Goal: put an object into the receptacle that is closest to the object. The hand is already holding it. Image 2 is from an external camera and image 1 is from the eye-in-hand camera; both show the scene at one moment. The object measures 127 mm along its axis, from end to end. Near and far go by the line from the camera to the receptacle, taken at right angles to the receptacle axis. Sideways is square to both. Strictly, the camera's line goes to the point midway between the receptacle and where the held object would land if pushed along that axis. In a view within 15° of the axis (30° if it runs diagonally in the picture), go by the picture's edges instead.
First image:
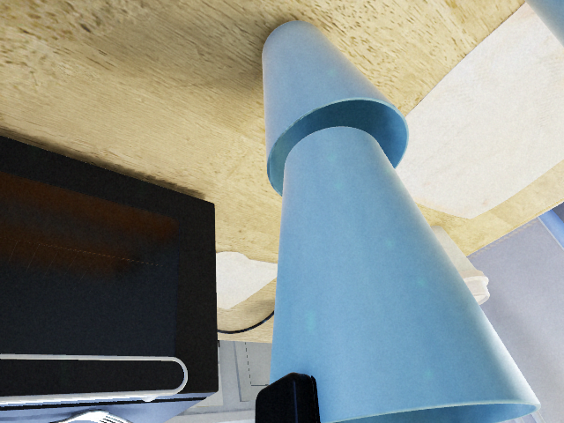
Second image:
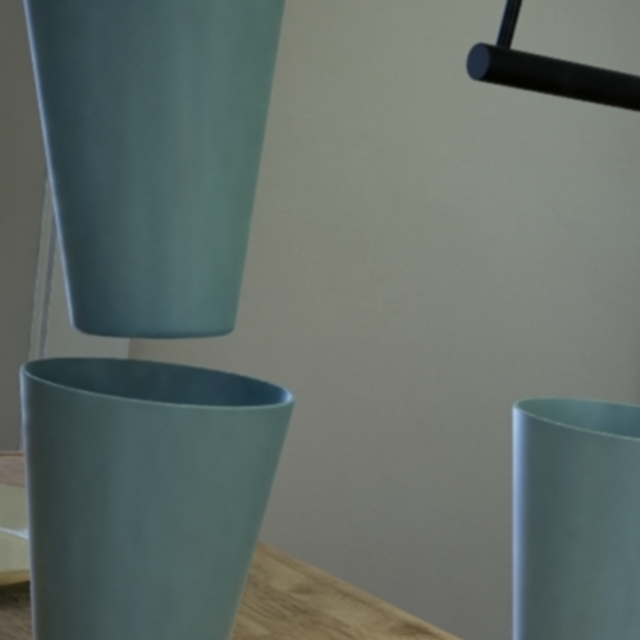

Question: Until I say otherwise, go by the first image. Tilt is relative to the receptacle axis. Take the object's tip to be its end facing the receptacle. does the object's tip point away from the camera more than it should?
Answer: yes

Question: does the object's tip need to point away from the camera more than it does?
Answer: no

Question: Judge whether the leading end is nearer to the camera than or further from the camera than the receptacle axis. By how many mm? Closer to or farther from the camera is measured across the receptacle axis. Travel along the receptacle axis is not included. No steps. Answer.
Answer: Nearer, 16 mm

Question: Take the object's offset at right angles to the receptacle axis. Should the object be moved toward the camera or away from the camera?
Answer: away from the camera

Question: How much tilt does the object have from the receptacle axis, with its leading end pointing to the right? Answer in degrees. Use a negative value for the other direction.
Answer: 6

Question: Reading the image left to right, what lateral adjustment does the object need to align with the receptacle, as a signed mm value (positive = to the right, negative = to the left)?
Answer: +4 mm

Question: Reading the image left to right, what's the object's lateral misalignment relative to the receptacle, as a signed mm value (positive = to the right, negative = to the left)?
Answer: -4 mm
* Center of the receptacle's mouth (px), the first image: [338, 160]
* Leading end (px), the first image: [331, 162]
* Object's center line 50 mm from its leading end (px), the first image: [350, 238]
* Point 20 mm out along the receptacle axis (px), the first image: [348, 184]
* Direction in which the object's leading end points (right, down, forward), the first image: [-0.09, -0.79, 0.61]
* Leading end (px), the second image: [154, 332]
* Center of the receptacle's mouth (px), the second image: [160, 381]
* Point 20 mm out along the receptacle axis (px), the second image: [167, 320]
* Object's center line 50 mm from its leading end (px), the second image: [154, 181]
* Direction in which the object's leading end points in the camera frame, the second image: [-0.03, 0.99, 0.12]
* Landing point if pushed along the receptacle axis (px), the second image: [149, 372]
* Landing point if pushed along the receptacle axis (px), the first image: [325, 146]

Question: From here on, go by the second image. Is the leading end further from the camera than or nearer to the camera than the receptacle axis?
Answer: Further

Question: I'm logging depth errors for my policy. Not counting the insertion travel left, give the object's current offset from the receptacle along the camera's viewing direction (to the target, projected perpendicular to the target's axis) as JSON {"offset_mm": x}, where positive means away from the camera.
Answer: {"offset_mm": 16}
